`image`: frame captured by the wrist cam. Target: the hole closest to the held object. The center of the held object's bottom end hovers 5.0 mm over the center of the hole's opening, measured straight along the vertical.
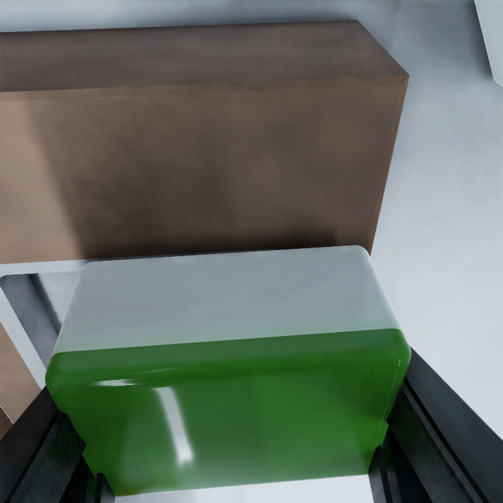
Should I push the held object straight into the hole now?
No. Swing the held object's tail end 3° away from the viewer, pivoting on its leading end. Move the held object 17 mm to the left and 11 mm away from the viewer. Then push it straight in.

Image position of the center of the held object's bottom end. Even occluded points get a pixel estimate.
(230,318)

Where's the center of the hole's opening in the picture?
(149,330)

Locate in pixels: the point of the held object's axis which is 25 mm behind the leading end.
(236,431)

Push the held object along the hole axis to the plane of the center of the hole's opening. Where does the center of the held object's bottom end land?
(229,300)

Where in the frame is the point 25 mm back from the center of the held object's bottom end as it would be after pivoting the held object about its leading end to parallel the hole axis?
(235,434)
